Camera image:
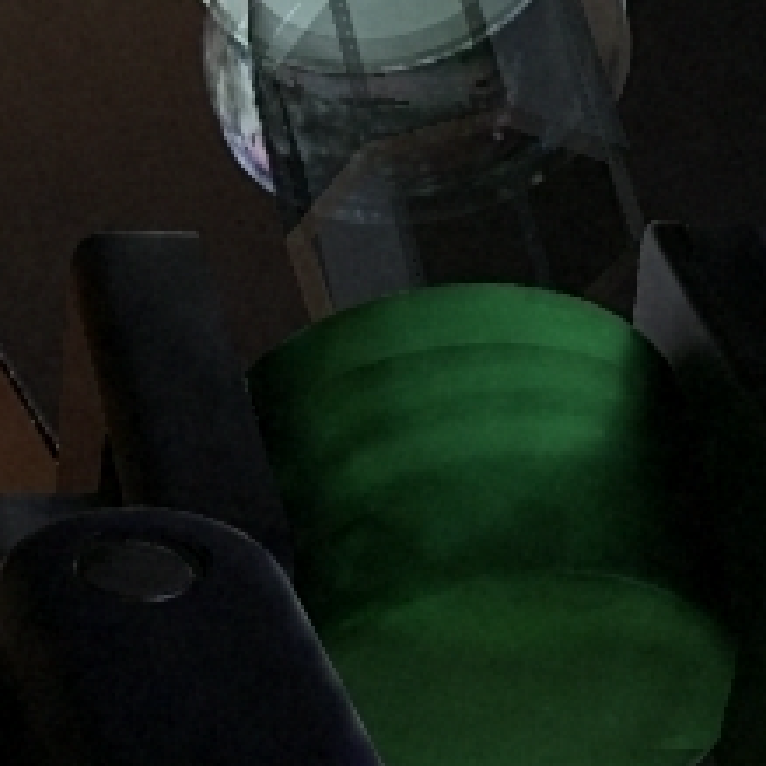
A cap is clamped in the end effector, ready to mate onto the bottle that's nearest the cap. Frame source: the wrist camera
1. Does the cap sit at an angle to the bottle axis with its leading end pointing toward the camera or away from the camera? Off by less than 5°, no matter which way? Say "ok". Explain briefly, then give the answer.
If it were straight, the cap would be seen about 51° from end-on
It's seen about 54° from end-on
Its rear end leans 54 - 51 = 3° away from the camera, so its leading end points toward the camera
So: ok
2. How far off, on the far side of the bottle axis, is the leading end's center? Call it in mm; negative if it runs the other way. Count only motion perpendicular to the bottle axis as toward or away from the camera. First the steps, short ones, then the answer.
Leading end at (438, 430), bottle at (470, 242)
Gap along the axis ≈ 14.9 mm
Pushed straight on, it lands at (388, 228)
Its miss has a component of 33.1 px toward the camera
Scale that way ≈ 12.2 px/mm
Offset = 33.1 / 12.2 = 2.7 mm
So: -2.7
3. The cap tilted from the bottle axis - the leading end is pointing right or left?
Right
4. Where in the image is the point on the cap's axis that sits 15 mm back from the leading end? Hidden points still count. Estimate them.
(486, 677)
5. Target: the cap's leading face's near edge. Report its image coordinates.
(396, 280)
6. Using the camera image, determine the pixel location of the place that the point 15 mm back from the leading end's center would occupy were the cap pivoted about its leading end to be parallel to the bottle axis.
(497, 665)
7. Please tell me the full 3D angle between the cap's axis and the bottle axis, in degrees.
4°
